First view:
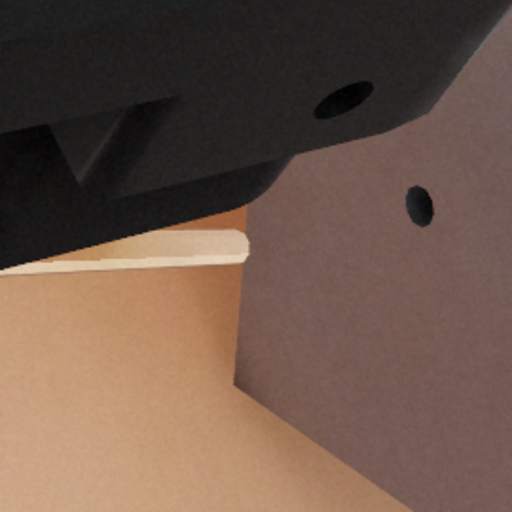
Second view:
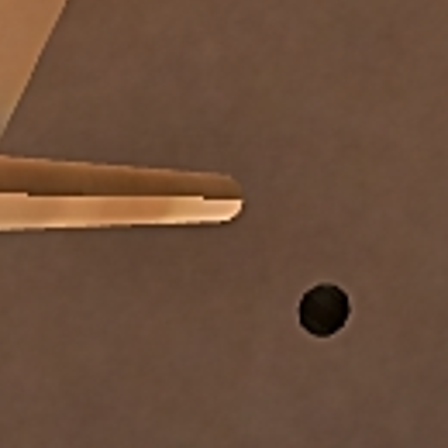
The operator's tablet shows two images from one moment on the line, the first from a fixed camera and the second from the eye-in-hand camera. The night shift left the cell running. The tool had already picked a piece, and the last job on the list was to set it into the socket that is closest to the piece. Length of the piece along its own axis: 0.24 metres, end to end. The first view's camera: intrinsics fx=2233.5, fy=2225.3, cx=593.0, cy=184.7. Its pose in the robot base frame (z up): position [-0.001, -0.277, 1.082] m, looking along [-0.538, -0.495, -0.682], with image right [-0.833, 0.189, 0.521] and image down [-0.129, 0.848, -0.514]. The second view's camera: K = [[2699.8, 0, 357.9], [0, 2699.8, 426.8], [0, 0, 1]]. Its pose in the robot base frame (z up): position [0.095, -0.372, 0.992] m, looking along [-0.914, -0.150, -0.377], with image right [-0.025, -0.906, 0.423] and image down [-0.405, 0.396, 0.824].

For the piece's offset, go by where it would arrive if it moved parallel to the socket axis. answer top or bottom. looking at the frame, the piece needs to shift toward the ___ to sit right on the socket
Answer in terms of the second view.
bottom
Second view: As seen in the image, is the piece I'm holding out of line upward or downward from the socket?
upward
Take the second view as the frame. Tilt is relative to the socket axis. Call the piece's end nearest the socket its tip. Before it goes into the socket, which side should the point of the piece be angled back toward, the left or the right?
It should be angled back toward the right.
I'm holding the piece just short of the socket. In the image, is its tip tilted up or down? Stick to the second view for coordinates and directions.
Up
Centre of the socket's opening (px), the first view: (419,206)
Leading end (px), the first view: (235,247)
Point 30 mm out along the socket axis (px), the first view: (213,261)
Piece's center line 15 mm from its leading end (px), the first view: (148,250)
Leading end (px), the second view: (220,197)
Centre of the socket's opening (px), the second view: (323,310)
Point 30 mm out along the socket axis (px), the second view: (187,212)
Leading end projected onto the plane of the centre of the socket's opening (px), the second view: (330,280)
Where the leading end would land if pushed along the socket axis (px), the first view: (403,202)
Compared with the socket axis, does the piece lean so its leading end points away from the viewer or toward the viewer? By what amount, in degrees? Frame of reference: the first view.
19° away
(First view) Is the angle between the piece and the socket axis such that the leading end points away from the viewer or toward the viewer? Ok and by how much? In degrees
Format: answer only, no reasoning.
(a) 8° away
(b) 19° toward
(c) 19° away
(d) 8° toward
c
